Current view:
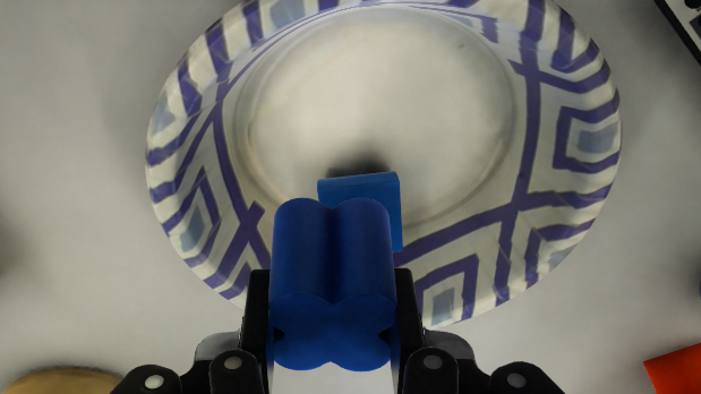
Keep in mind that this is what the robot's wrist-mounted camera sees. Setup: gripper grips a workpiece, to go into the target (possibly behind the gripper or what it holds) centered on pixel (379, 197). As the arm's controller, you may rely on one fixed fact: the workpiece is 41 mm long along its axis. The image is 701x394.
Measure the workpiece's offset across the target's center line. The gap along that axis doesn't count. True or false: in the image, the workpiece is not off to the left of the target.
False
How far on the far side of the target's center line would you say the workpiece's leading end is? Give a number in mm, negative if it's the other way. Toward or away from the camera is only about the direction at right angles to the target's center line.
9.4
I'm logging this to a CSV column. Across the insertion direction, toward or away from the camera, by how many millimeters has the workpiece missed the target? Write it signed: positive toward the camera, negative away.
-9.4
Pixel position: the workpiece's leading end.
x=330, y=239
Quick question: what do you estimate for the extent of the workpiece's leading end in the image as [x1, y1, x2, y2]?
[272, 196, 391, 277]
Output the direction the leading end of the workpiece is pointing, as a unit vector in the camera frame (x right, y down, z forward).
[0.02, -0.70, 0.72]
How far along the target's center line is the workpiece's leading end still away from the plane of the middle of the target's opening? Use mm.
7.8 mm
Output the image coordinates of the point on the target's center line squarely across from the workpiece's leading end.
x=381, y=213
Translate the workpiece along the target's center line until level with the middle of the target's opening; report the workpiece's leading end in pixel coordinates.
x=330, y=223
